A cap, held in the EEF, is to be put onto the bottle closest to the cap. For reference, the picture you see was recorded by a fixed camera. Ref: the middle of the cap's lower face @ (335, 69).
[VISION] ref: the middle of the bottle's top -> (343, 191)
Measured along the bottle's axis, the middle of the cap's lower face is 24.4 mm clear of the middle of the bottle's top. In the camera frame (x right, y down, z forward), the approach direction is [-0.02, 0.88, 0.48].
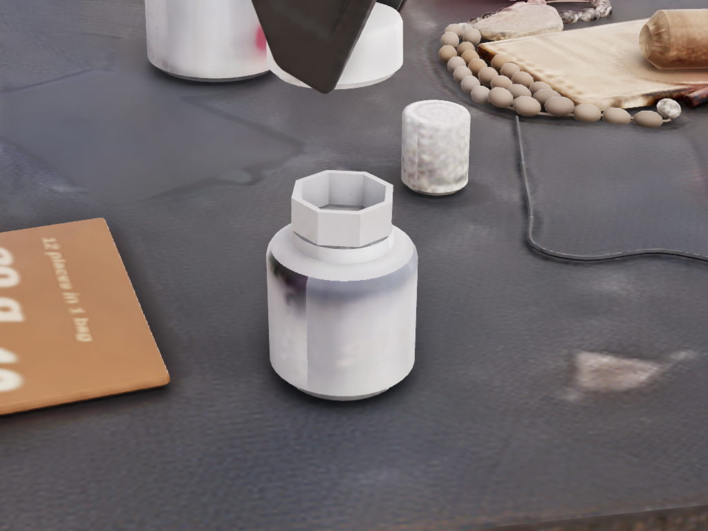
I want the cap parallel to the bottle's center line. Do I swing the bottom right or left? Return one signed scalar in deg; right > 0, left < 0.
-2
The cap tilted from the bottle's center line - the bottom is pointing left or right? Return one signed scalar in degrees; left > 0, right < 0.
-2
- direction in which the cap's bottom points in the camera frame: [0.02, 0.88, 0.47]
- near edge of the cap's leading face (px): (334, 92)
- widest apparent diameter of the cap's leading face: 134 px
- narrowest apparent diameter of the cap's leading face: 44 px
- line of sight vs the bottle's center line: 65 degrees
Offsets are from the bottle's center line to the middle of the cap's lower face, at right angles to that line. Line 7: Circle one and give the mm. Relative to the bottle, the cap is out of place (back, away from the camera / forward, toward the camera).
Back, away from the camera, 5.8 mm
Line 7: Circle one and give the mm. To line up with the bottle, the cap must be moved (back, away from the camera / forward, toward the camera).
Forward, toward the camera, 5.8 mm
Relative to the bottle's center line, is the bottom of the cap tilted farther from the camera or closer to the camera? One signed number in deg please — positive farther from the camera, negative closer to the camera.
-1
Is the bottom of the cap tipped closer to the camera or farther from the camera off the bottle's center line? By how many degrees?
closer, 1 degree
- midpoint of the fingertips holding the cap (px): (326, 57)
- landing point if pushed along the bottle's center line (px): (333, 179)
